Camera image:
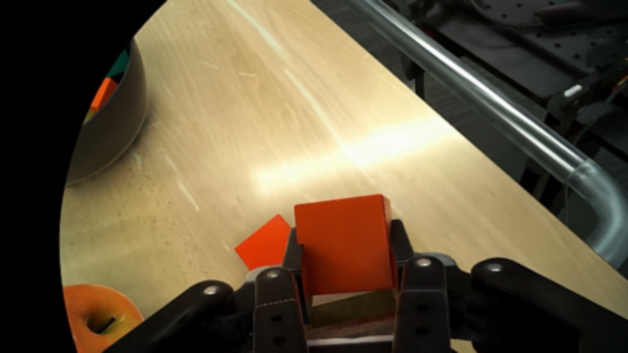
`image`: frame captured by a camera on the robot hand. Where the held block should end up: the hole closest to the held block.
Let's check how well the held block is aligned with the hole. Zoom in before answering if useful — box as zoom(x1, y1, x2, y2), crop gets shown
zoom(230, 113, 470, 353)
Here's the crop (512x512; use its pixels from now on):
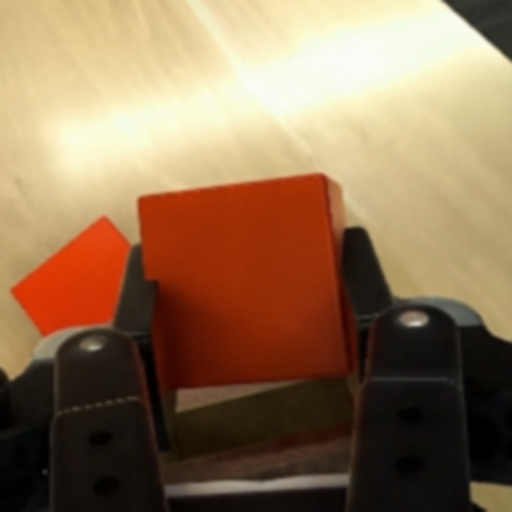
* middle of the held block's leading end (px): [265, 374]
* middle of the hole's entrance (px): [253, 416]
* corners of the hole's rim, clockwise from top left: [169, 414], [344, 371], [355, 419], [147, 469]
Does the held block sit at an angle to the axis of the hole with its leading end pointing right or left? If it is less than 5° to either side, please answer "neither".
left
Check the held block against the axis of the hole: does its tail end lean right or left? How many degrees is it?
9° right
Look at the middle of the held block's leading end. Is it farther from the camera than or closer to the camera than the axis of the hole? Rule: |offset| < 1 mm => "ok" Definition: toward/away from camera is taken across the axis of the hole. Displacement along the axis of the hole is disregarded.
closer
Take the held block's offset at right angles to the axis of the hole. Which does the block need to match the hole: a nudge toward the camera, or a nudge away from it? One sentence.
It needs a nudge away from the camera.
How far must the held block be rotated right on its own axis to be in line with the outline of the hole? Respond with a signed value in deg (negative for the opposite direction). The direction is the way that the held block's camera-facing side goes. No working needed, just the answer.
7
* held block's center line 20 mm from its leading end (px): [251, 259]
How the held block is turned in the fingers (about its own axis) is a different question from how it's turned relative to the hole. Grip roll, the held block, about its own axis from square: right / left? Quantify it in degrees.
10° left
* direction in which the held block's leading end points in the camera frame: [0.11, 0.98, -0.14]
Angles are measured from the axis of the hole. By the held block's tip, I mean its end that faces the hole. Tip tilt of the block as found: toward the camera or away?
As found, the tip is tilted 7° toward the camera.
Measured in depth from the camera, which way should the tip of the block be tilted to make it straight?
Away from the camera
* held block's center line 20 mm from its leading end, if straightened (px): [234, 264]
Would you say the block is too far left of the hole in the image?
No
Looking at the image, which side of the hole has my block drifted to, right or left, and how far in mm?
Right, 4.1 mm
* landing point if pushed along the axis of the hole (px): [280, 431]
